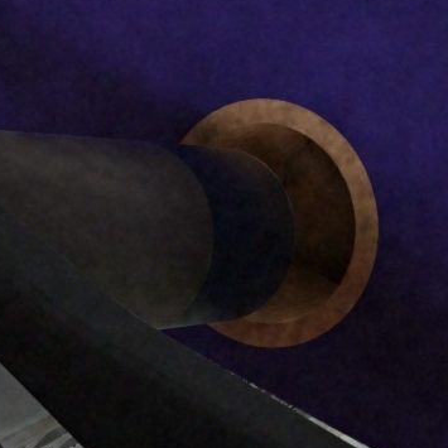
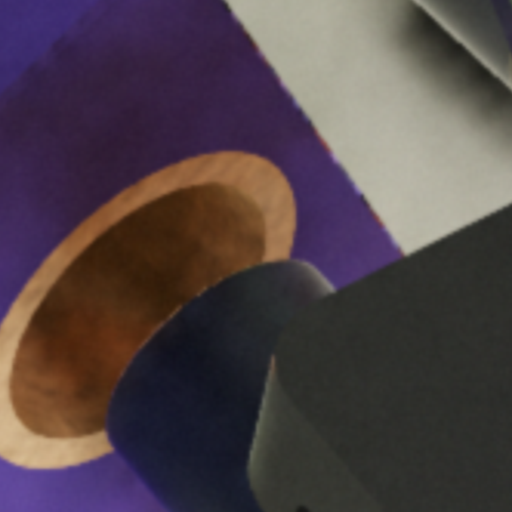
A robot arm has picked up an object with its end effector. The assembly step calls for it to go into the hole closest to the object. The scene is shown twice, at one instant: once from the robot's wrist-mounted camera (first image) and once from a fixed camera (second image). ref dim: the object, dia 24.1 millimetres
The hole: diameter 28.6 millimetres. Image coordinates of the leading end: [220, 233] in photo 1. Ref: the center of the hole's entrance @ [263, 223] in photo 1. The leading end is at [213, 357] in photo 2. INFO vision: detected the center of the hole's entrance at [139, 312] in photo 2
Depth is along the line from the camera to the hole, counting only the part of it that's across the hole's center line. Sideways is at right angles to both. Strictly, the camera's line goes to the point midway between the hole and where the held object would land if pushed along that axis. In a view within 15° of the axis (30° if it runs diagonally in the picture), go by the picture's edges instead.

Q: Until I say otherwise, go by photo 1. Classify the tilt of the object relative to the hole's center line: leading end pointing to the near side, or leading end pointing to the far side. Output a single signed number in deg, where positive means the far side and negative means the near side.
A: 0
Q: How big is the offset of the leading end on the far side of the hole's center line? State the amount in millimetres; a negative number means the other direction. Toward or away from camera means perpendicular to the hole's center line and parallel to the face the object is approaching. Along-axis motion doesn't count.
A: 3
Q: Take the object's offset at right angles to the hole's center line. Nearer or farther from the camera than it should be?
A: farther
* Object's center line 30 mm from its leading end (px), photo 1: [95, 237]
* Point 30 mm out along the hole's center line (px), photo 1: [151, 244]
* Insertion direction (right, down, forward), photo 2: [-0.64, -0.64, 0.43]
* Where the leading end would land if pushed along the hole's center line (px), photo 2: [164, 307]
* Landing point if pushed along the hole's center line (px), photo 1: [244, 229]
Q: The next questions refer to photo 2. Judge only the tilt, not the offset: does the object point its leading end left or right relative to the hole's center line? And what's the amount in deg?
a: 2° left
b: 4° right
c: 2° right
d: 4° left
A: b
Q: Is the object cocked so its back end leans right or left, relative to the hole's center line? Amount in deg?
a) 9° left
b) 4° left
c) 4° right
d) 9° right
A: b
